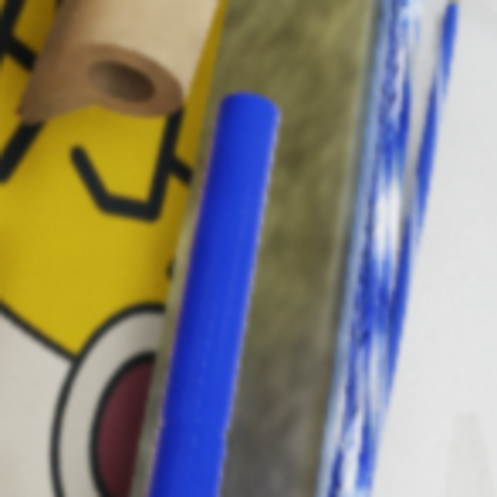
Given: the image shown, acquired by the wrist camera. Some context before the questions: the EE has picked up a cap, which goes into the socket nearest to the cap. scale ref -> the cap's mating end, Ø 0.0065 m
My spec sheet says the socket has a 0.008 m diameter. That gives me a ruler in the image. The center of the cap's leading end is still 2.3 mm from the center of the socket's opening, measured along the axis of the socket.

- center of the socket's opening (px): (120, 82)
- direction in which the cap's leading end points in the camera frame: [0.13, -0.91, 0.39]
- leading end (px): (249, 106)

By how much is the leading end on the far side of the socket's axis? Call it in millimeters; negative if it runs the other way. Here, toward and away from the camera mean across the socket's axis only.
-7.6

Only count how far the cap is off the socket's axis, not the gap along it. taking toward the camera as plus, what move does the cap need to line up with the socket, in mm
-7.6 mm

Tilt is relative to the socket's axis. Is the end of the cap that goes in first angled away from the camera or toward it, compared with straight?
toward

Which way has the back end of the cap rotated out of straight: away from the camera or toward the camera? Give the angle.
Away from the camera, 2.8°
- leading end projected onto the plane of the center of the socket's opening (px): (254, 88)

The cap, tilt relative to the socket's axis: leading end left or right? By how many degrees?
left, 5.2 degrees

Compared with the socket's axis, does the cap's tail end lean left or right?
right

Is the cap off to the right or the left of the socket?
It's off to the right.

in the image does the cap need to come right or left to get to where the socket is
left
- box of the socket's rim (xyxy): [86, 60, 154, 102]
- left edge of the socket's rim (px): (86, 71)
